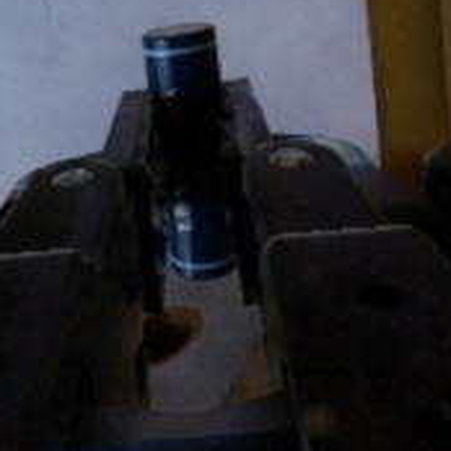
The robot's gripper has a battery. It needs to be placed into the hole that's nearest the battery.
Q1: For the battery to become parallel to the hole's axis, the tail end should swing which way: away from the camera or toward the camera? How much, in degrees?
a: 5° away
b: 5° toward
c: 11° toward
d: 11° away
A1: d
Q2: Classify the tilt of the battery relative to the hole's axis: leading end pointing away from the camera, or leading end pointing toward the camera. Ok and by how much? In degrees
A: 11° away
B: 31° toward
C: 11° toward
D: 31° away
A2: A
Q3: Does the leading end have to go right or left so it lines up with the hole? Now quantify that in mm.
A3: 14.0 mm left
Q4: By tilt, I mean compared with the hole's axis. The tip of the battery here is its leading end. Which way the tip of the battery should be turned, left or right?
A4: It should be turned to the right.
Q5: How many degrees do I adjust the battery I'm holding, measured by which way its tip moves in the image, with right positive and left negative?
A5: 11°
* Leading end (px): (205,264)
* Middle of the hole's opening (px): (155,335)
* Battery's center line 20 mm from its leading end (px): (193,168)
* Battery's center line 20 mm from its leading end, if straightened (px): (170,168)
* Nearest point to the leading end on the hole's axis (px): (139,289)
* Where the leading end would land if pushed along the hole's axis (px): (221,309)
